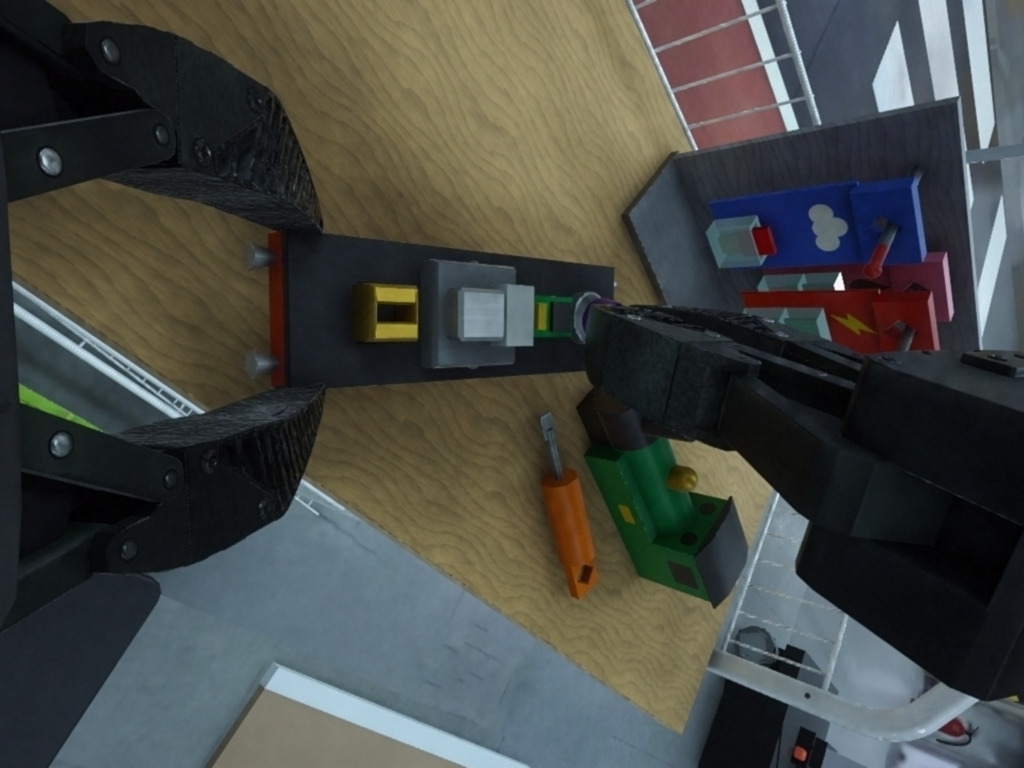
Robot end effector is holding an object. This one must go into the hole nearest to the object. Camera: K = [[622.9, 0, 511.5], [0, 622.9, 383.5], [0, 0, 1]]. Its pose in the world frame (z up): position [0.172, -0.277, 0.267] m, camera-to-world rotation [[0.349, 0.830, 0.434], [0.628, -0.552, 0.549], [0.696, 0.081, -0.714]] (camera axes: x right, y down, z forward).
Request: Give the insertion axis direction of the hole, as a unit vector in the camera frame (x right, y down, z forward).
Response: [-0.70, -0.08, 0.71]

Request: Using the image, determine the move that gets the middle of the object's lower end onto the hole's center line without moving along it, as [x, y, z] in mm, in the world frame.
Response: [-0.2, -0.2, 0.0]

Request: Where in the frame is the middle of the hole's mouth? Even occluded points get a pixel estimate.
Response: (590, 318)

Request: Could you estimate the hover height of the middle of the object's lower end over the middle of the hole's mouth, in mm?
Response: 3.8 mm

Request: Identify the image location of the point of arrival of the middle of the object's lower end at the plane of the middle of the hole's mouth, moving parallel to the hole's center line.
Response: (591, 318)

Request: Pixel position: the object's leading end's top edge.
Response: (601, 297)

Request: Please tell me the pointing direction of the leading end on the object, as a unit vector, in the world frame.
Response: [-0.06, 0.32, -0.95]

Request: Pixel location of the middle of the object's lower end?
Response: (598, 318)

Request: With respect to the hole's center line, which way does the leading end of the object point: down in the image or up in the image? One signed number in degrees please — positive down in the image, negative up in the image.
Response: -12

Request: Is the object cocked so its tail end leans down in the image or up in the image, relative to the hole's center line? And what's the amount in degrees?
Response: Down, 12°

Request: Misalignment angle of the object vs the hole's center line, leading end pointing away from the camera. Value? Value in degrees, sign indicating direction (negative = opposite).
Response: 15

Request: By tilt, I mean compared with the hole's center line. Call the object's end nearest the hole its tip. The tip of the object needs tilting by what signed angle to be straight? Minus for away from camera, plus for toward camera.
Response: +15°
